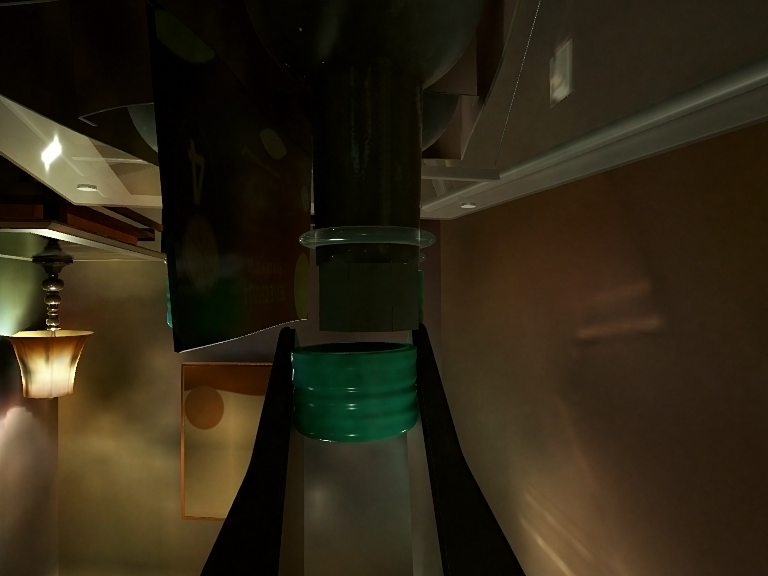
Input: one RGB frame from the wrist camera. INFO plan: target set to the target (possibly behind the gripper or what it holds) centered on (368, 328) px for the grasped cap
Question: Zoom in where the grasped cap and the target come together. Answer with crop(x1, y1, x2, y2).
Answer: crop(290, 290, 500, 500)
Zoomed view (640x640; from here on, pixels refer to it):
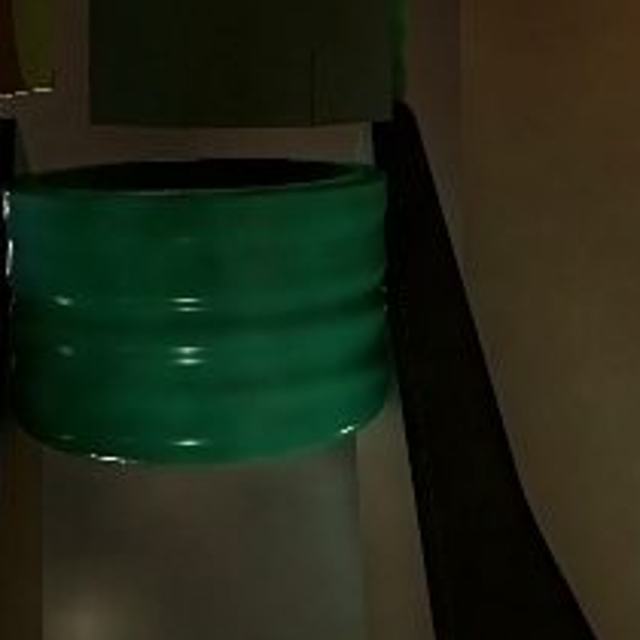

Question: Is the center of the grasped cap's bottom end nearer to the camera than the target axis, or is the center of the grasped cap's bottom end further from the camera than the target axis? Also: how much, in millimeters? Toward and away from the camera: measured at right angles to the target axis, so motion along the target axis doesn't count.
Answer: Hard to tell from this view: somewhere between 7 mm nearer and 6 mm further. A closer look or another angle would help.

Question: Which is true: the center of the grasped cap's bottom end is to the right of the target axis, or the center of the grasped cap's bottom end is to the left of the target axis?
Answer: left

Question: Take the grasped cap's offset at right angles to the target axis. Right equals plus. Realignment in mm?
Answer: 3 mm

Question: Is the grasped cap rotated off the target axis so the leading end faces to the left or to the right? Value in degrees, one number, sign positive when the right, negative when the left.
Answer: -1

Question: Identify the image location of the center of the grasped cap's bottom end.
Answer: [195, 173]

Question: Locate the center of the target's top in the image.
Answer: [238, 118]

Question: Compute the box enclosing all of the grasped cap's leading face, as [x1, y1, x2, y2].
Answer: [1, 156, 385, 194]

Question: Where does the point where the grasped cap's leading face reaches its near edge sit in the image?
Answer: [192, 193]

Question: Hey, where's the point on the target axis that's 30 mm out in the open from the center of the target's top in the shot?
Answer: [242, 583]

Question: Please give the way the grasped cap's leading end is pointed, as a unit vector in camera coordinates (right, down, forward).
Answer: [-0.03, -1.00, 0.02]

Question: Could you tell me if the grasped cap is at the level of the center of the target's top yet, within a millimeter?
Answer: no

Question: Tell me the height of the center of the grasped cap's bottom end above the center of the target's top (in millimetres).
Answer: 4 mm

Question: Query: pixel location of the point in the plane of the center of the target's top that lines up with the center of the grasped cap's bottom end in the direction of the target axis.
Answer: [194, 115]
